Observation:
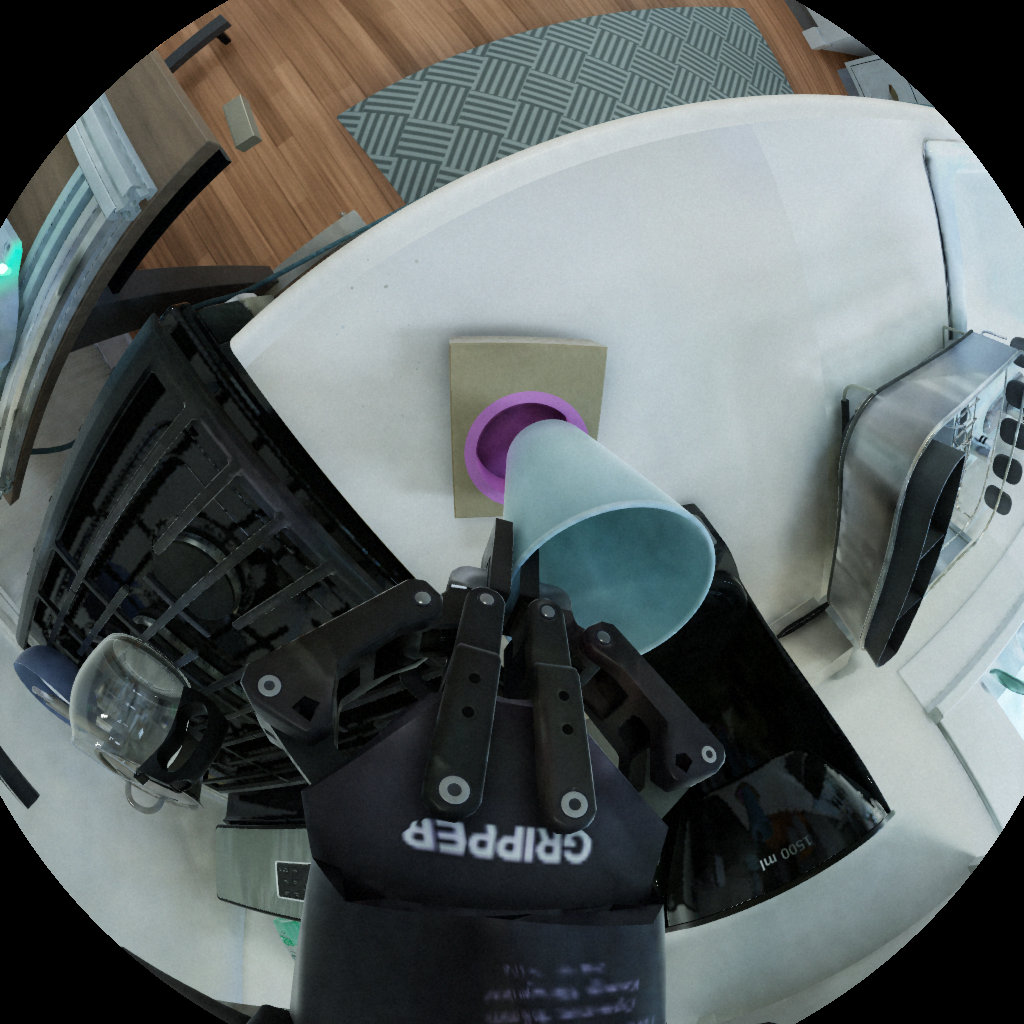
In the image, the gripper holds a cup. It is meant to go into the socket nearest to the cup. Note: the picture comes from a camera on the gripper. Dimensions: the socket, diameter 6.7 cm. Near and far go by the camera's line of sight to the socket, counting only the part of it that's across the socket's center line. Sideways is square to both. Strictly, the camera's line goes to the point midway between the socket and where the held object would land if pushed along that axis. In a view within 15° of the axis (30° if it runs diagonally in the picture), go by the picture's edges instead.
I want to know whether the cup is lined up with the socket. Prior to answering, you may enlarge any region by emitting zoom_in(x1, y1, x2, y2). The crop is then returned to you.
zoom_in(400, 330, 750, 680)
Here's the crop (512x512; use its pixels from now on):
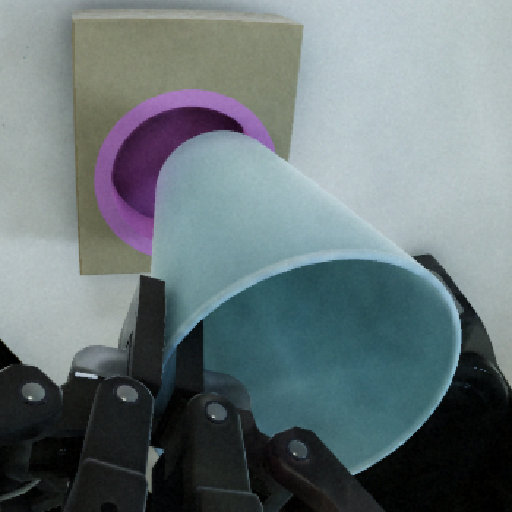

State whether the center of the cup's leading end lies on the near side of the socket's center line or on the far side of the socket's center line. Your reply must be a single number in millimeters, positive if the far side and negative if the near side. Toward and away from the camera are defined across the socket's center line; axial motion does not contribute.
8.9

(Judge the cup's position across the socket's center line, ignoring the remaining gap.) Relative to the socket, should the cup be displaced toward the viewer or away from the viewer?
Toward the viewer

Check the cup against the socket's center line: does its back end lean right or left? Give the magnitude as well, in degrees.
1° left

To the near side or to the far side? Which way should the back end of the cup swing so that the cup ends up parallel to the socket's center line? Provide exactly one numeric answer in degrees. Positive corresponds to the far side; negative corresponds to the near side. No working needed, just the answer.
0

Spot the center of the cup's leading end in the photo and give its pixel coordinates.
x=217, y=188

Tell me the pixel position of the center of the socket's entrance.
x=187, y=179

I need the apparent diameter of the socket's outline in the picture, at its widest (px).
152

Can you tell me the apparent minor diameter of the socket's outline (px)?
137

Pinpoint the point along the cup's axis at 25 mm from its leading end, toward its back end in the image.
x=230, y=214

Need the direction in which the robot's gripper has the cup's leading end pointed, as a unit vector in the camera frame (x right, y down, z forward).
[-0.12, -0.53, 0.84]

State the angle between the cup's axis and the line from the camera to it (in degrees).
28

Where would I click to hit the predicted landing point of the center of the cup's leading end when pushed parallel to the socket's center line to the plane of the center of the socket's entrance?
x=216, y=186
